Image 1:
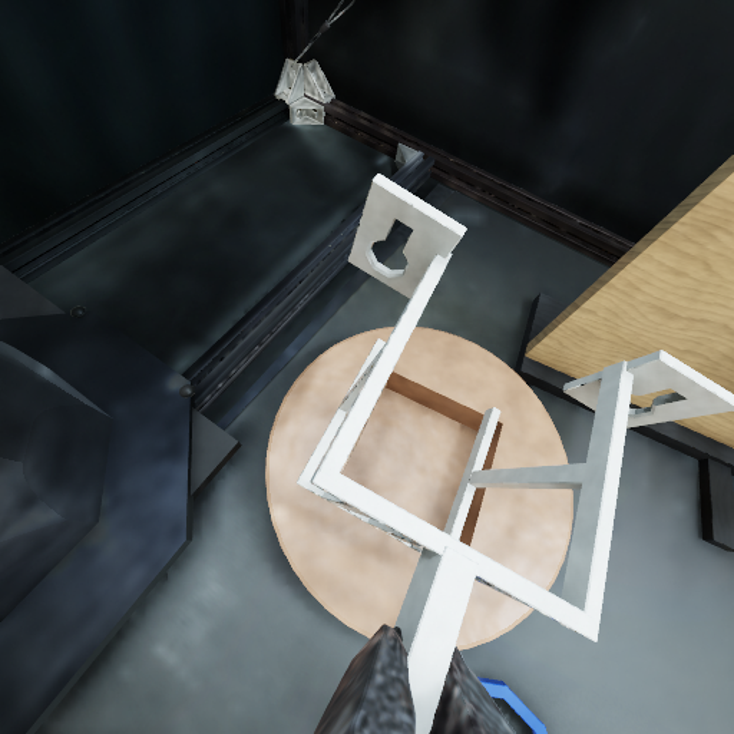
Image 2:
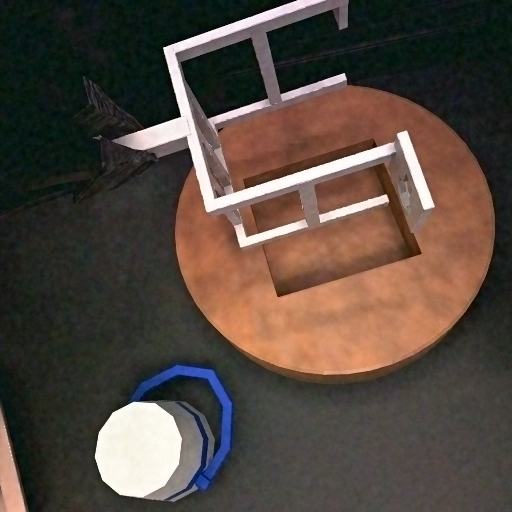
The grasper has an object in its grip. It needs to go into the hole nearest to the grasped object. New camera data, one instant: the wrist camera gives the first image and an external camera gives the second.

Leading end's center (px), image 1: [405, 444]
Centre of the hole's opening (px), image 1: [424, 454]
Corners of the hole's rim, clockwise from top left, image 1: [391, 370], [503, 423], [466, 560], [332, 490]
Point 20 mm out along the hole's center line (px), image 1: [435, 446]
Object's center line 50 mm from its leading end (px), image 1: [462, 426]
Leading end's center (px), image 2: [294, 163]
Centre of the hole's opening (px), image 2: [327, 214]
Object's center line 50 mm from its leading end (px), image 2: [283, 120]
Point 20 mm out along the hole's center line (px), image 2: [326, 197]
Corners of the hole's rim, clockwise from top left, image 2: [242, 179], [373, 138], [422, 254], [277, 297]
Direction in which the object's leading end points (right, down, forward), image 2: [0.16, 0.18, 0.97]
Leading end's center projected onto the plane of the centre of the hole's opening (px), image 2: [299, 195]
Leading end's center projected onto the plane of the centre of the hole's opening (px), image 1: [391, 459]
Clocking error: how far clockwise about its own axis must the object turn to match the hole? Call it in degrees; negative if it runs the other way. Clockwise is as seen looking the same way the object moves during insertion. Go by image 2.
-1
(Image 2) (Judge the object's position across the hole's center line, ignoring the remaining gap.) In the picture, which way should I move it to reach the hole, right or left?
right
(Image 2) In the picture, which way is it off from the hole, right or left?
left
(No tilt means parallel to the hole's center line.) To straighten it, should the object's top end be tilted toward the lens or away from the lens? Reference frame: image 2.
Away from the lens, 10 degrees.
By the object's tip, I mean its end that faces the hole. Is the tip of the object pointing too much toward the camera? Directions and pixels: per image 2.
No
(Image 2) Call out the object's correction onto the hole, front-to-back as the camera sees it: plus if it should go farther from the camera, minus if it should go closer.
-13.4 mm
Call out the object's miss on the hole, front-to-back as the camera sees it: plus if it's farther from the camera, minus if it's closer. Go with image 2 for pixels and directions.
+13.4 mm
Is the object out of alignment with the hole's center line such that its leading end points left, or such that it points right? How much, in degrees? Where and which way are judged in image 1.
Left, 8°
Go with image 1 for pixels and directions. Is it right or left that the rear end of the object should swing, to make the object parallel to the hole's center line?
Left
